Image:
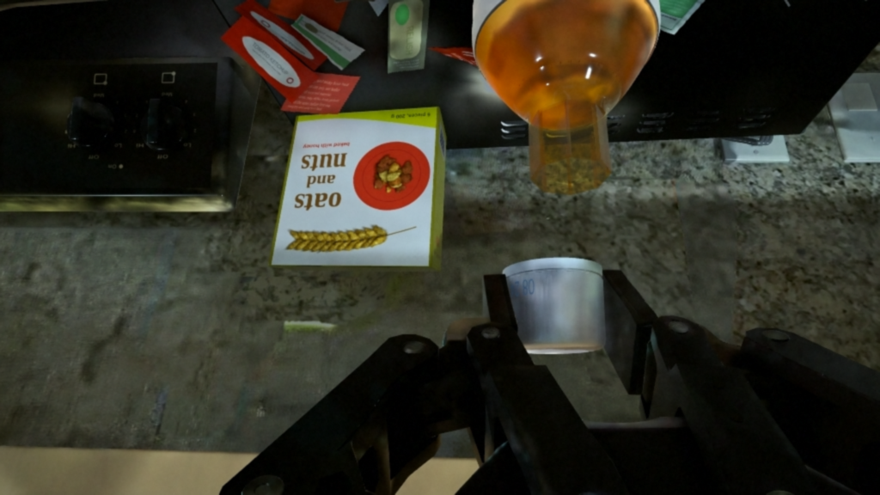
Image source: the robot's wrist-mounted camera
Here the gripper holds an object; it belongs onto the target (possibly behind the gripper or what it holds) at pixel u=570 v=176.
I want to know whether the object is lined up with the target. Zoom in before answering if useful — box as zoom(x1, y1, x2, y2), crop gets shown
zoom(370, 70, 710, 410)
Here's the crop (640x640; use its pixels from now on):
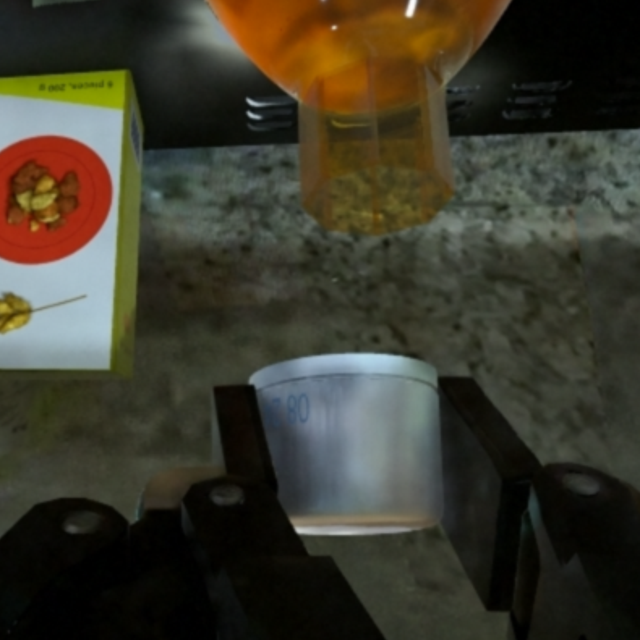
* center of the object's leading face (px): (341,378)
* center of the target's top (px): (376,201)
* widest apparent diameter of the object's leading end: 187 px
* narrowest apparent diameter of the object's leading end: 46 px
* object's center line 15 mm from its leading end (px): (345,467)
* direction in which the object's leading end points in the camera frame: [0.01, -0.95, 0.30]

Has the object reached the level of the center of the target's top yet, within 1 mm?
no
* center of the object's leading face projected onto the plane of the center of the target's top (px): (331,222)
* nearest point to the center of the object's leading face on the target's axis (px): (390,363)

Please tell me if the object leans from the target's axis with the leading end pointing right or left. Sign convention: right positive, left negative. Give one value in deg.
0.7

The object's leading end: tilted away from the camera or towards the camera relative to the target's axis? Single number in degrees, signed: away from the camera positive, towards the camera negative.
-5.6

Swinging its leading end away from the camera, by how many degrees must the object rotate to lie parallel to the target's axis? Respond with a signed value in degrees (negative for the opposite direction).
5.6

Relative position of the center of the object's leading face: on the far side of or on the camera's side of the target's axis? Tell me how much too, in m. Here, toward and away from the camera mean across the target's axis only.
far side, 0.0057 m

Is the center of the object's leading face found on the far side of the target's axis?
yes
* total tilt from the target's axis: 5.7°
